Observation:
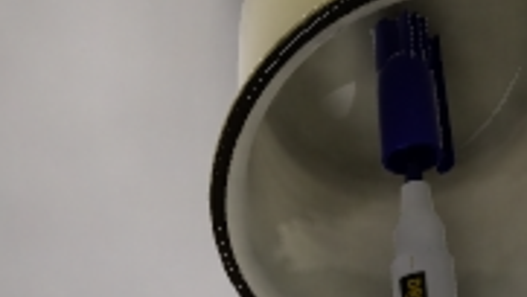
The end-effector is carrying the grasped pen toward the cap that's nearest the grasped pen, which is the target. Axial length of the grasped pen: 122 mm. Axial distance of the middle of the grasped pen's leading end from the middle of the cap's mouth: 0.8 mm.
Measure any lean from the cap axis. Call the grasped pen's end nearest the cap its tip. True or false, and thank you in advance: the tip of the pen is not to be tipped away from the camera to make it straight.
True

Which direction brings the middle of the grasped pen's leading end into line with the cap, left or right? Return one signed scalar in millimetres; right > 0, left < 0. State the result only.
0

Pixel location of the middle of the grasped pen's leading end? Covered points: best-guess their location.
[412, 162]

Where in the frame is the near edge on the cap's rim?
[411, 145]

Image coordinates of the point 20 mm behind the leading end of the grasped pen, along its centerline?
[419, 232]

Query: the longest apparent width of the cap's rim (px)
52

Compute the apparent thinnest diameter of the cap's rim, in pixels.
27

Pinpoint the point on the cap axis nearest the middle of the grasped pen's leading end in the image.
[412, 162]

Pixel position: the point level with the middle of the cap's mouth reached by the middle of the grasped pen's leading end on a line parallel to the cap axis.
[412, 159]

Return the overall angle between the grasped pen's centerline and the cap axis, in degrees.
4
